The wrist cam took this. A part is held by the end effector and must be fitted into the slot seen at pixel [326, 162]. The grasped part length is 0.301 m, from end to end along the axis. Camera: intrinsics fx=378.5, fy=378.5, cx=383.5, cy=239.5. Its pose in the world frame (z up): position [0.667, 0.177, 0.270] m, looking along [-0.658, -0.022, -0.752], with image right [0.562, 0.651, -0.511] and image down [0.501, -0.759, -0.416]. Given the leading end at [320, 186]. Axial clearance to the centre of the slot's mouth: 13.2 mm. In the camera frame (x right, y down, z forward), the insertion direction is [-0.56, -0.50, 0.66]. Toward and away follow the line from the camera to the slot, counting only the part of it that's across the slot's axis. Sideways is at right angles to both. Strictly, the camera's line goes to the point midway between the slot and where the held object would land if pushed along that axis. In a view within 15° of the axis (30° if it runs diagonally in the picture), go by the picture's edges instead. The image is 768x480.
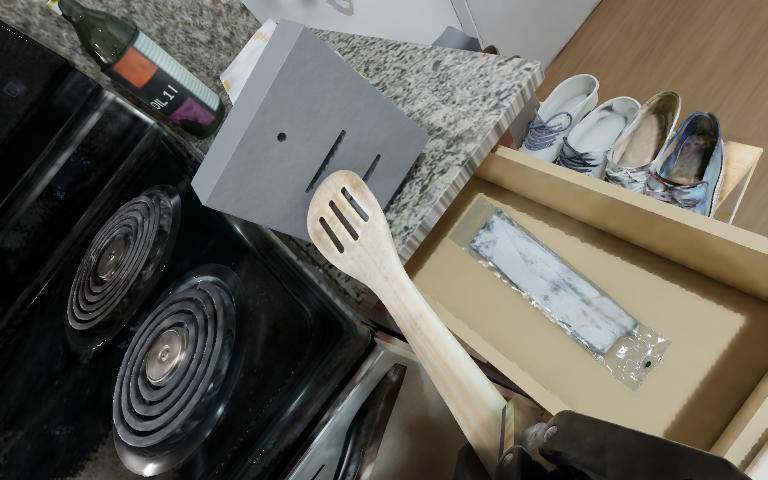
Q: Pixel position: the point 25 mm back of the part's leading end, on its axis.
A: [332, 203]
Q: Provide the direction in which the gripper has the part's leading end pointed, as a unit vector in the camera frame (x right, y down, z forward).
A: [-0.45, -0.59, 0.67]
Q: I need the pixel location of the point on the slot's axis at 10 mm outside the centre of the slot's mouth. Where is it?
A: [332, 167]
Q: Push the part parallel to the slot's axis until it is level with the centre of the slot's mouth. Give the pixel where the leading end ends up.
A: [313, 179]
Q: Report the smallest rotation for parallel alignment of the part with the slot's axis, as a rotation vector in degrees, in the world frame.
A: [0, 2, 8]
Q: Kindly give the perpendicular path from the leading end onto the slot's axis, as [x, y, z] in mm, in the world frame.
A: [0.0, 17.3, 0.6]
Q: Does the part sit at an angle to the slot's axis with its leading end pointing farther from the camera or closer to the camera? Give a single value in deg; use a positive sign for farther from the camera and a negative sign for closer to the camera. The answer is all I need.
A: 2
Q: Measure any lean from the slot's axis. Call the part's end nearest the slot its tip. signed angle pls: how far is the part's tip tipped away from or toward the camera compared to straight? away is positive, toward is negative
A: +2°
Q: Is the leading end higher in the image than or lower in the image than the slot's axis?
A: Lower
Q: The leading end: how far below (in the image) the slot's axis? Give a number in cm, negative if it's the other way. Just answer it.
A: 1.7
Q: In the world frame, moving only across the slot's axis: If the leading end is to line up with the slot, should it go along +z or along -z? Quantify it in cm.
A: 0.1 cm +z
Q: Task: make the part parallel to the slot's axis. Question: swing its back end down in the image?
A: No
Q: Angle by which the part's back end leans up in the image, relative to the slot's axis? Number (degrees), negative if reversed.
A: -8
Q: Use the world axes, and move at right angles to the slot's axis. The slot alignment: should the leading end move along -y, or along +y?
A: +y
